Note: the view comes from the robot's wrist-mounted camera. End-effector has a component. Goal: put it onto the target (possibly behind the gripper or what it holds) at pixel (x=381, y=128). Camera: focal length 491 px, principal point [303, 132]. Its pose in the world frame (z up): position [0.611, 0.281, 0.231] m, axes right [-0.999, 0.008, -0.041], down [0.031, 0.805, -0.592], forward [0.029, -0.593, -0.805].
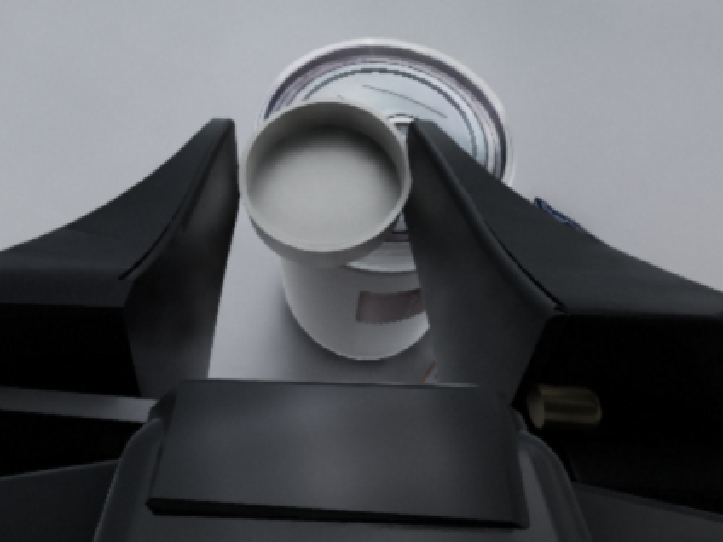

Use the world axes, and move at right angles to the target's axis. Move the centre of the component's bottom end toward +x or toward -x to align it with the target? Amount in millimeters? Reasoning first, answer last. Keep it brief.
Move to the right ≈ 13.4 mm, along [-0.99, 0.14, 0.00]
Move further from the camera ≈ 26.5 mm, along [-0.14, -0.99, 0.00]
x: 13.4 × -0.99 + 26.5 × -0.14 = -17.0 mm
So: -x, 17.0 mm
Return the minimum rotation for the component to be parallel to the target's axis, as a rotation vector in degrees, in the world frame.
[0, 1, 0]
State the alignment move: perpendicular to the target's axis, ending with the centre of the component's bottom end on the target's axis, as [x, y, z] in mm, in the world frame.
[-16.8, -24.4, 0.0]
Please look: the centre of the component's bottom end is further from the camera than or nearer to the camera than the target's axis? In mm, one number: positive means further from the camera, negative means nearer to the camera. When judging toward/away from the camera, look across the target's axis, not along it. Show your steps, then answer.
Lower end at [324, 191], target at [381, 128]
Gap along the axis ≈ 8.3 mm
Pushed straight on, it lands at [325, 207]
Its miss has a component of 83.2 px nearer to the camera
Scale that way ≈ 3.14 px/mm
Offset = 83.2 / 3.14 = 26.5 mm
So: -26.5
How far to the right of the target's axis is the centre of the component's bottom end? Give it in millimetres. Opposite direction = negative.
-13.4
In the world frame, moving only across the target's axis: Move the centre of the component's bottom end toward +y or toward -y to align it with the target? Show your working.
Move to the right ≈ 13.4 mm, along [-0.99, 0.14, 0.00]
Move further from the camera ≈ 26.5 mm, along [-0.14, -0.99, 0.00]
y: 13.4 × 0.14 + 26.5 × -0.99 = -24.4 mm
So: -y
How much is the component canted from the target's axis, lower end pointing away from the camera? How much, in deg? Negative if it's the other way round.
0
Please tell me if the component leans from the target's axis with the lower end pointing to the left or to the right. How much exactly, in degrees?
Left, 1°
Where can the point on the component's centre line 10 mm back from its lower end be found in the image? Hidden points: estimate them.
[325, 169]
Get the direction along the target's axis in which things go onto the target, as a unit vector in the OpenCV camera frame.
[0.04, 0.59, 0.80]
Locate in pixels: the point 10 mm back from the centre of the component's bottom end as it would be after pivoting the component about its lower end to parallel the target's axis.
[324, 169]
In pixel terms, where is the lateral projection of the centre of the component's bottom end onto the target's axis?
[384, 110]
